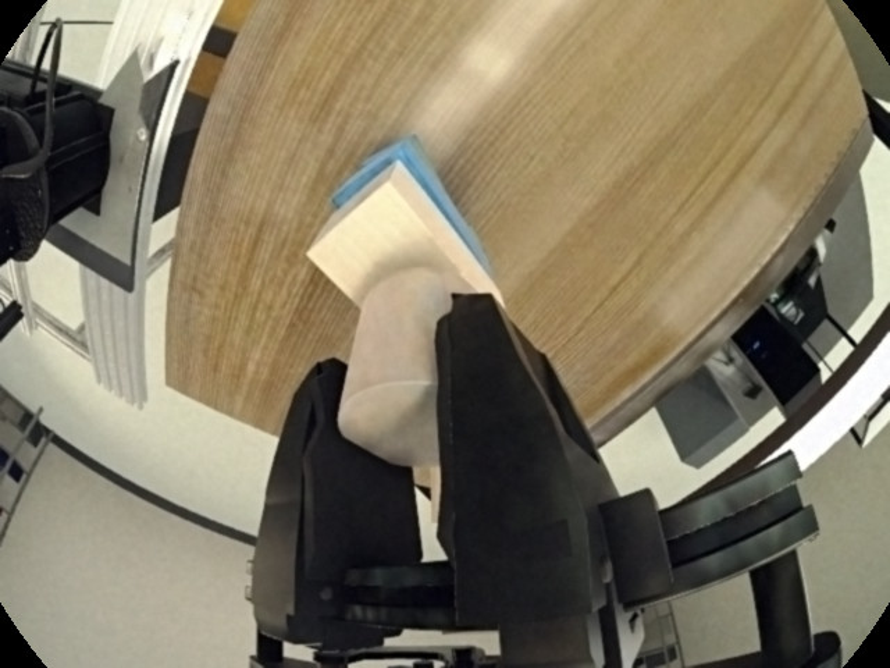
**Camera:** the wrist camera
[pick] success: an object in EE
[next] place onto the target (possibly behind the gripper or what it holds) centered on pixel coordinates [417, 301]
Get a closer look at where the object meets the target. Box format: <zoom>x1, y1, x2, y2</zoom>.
<zoom>70, 0, 570, 500</zoom>
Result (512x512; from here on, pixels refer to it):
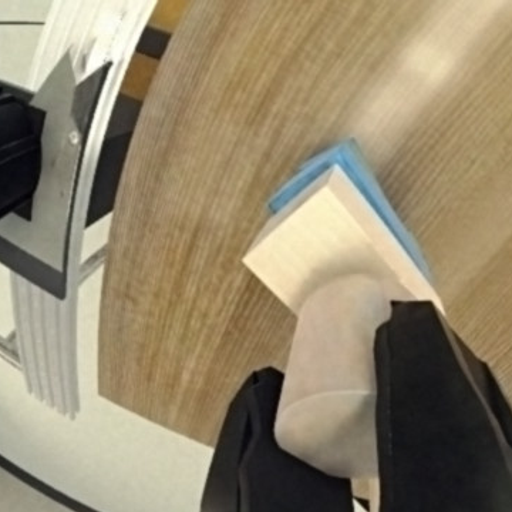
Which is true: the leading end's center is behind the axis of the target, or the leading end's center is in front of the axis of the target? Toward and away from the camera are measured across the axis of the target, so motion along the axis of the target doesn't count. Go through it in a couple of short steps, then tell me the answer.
Leading end at [362, 326], target at [355, 308]
Gap along the axis ≈ 14.8 mm
Pushed straight on, it lands at [363, 292]
Its miss has a component of 16.3 px toward the viewer
Scale that way ≈ 3.25 px/mm
Offset = 16.3 / 3.25 = 5.0 mm
So: in front
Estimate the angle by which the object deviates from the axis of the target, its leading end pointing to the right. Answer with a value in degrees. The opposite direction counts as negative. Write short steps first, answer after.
Leading end at [362, 326]
30 mm back along its center line: [357, 444]
If it were straight, that would be at [360, 434]
The difference has a component of 2.1 px to the left
At about 6.01 px/mm, that's 2.1 / 6.01 = 0.3 mm
Its back end leans asin(0.3 / 30) = 1° that way, so its leading end points to the right
So: +1
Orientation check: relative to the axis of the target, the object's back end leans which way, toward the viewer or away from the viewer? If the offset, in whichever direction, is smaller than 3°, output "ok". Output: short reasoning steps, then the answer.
If it were straight, the object would be seen about 36° from end-on
It's seen about 41° from end-on
Its back end leans 41 - 36 = 5° away from the viewer, so its leading end points toward the viewer
So: away
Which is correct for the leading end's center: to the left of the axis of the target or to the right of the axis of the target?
right
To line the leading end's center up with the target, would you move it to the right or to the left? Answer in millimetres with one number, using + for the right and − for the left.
-1.8
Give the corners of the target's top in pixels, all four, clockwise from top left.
[237, 258], [326, 185], [458, 353], [377, 395]
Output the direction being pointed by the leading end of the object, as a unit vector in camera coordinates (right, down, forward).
[-0.01, -0.69, 0.72]
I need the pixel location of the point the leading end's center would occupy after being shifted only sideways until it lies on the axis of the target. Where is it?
[353, 343]
